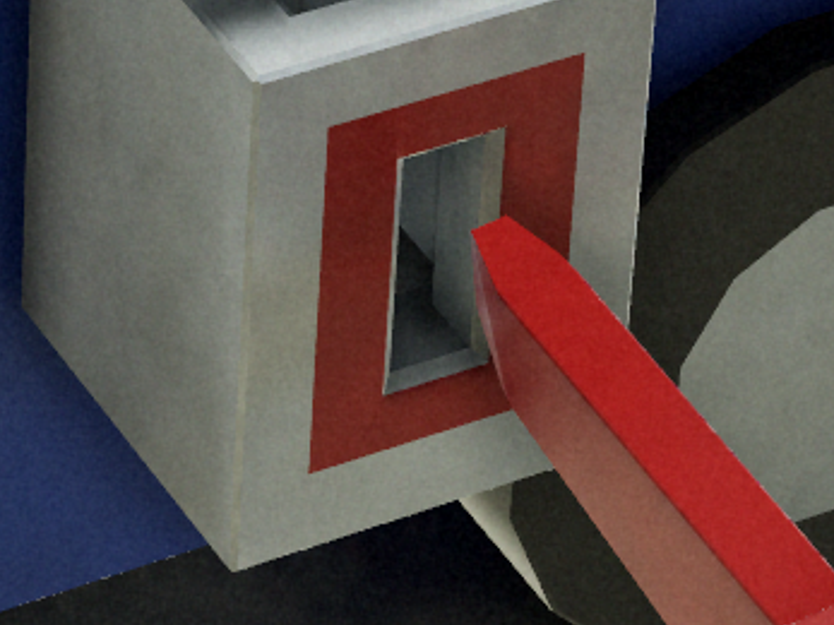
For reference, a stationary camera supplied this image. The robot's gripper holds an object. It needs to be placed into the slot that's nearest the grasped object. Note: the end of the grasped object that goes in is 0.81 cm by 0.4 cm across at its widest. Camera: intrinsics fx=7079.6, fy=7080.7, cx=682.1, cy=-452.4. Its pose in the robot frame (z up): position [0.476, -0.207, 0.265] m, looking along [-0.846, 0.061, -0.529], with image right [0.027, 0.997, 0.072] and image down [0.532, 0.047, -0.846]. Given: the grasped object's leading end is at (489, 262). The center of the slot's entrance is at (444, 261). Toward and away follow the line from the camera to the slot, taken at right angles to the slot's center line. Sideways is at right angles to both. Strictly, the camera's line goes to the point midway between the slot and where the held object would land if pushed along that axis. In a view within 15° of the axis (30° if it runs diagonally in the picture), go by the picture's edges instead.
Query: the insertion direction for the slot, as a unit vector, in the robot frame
[-0.88, -0.48, 0.01]

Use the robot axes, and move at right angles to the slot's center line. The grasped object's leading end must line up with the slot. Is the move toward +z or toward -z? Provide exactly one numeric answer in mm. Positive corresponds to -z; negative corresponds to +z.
+2.6

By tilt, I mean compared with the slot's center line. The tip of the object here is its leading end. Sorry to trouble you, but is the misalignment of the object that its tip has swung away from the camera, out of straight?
No

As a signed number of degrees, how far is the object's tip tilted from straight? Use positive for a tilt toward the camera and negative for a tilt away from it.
+3°

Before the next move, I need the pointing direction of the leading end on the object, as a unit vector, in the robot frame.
[-0.88, -0.46, 0.09]

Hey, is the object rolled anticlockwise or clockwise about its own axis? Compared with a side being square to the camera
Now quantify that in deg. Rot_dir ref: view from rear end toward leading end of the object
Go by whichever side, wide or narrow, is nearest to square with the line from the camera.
21° clockwise

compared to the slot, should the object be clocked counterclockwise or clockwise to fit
clockwise

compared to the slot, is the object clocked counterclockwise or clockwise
counterclockwise

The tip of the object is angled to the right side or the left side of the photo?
It is angled to the right side.

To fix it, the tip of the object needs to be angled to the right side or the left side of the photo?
It needs to be angled to the left side.

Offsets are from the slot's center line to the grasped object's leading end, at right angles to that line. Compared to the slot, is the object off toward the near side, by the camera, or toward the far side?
Toward the near side, 2.0 mm.

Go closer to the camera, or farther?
Farther.
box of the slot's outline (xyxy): [390, 138, 499, 383]
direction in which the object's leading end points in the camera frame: [-0.48, -0.56, 0.67]

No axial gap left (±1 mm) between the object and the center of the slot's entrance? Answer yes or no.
no
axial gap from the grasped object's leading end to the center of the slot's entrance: 3.8 mm
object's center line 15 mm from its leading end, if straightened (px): (647, 447)
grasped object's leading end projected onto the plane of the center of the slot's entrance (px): (451, 217)
